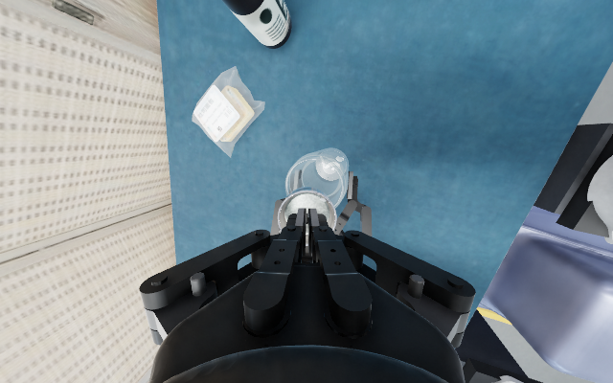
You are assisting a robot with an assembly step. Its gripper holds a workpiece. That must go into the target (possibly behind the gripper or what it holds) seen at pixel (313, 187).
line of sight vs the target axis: 17 degrees
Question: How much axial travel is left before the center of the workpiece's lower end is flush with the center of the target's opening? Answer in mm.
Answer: Hard to tell from this far: roughly 6 to 26 mm. A closer look would settle it.
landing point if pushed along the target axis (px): [310, 205]
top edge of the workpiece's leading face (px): [307, 186]
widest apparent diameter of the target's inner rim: 53 px
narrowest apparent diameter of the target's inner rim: 51 px
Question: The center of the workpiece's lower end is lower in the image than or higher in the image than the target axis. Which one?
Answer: lower
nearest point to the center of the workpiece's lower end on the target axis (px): [310, 191]
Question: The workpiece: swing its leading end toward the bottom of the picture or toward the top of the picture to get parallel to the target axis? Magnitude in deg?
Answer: up, 1 degree
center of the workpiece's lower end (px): [307, 210]
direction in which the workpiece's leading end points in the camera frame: [0.01, -0.25, 0.97]
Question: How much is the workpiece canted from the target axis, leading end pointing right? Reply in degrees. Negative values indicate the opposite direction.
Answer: -12
